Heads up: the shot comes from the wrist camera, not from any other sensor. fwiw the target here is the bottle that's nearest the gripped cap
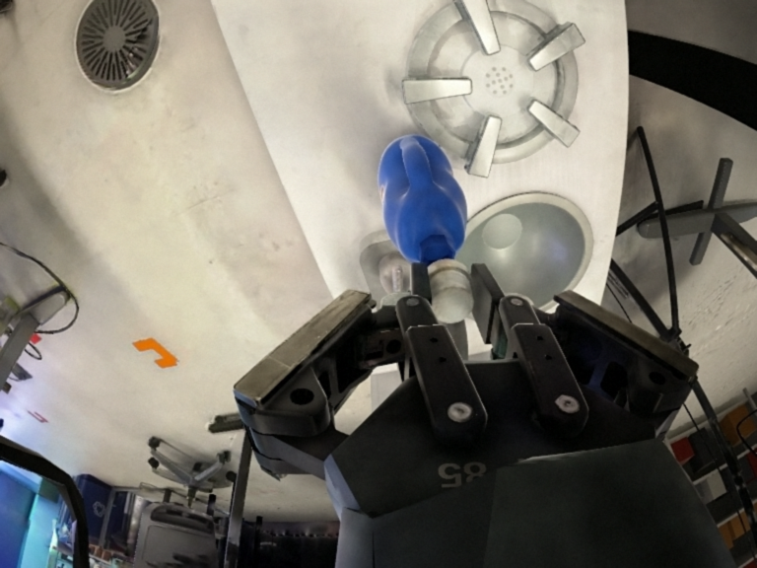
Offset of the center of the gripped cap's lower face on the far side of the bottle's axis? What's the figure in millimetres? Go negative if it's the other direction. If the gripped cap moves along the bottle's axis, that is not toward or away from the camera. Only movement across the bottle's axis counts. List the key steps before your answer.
Leading end at [445, 281], bottle at [438, 257]
Gap along the axis ≈ 19.5 mm
Pushed straight on, it lands at [439, 257]
Its miss has a component of 0.6 px farther from the camera
Scale that way ≈ 1.47 px/mm
Offset = 0.6 / 1.47 = 0.4 mm
=> 0.4

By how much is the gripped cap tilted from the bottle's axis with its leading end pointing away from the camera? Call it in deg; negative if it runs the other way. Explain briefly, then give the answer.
If it were straight, the gripped cap would be seen about 42° from end-on
It's seen about 27° from end-on
Its back end leans 42 - 27 = 15° closer to the camera, so its leading end points farther from the camera
=> 15

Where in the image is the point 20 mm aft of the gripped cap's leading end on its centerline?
[451, 301]

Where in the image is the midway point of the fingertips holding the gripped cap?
[447, 281]

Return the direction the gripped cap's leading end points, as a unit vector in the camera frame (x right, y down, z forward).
[0.04, -0.45, 0.89]
